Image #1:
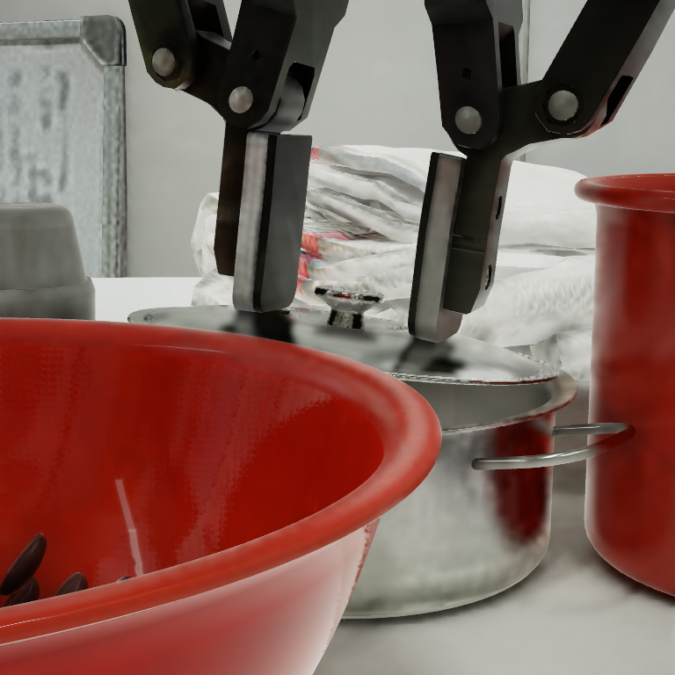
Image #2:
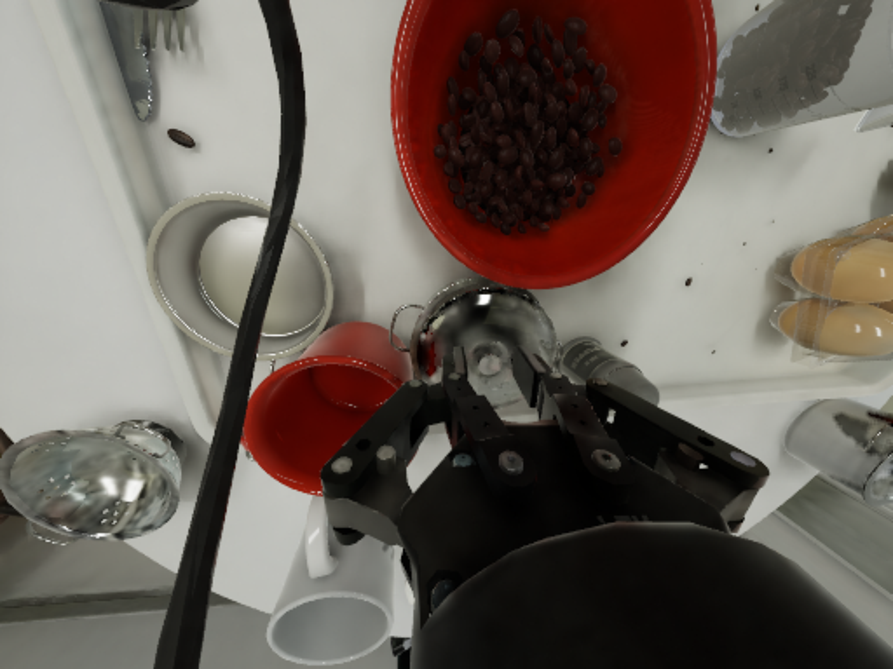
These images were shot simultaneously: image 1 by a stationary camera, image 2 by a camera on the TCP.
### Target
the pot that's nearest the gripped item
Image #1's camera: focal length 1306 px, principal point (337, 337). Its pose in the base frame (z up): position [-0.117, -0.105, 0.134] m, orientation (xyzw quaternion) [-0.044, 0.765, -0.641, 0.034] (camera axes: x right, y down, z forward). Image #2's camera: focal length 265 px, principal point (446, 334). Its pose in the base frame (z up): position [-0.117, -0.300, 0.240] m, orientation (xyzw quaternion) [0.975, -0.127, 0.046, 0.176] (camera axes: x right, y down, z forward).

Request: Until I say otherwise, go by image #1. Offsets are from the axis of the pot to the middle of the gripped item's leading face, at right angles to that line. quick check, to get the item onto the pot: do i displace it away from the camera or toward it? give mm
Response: toward the camera, 2.4 mm

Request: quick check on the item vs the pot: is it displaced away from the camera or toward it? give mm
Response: away from the camera, 2.4 mm

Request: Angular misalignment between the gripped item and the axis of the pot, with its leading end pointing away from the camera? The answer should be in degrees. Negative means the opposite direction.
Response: -4

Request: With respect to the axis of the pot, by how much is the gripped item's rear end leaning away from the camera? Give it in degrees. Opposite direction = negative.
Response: 4
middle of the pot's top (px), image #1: (346, 378)
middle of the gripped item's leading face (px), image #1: (343, 344)
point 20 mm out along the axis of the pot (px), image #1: (346, 287)
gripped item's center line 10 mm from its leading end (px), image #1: (349, 298)
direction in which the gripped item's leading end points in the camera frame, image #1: [-0.13, 0.99, 0.11]
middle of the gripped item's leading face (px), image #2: (486, 355)
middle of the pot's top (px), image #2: (482, 348)
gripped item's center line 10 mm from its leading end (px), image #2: (489, 363)
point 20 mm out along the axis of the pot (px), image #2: (490, 361)
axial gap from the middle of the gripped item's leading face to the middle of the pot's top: 7.2 mm
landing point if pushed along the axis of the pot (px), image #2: (484, 351)
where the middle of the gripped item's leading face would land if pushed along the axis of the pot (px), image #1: (343, 376)
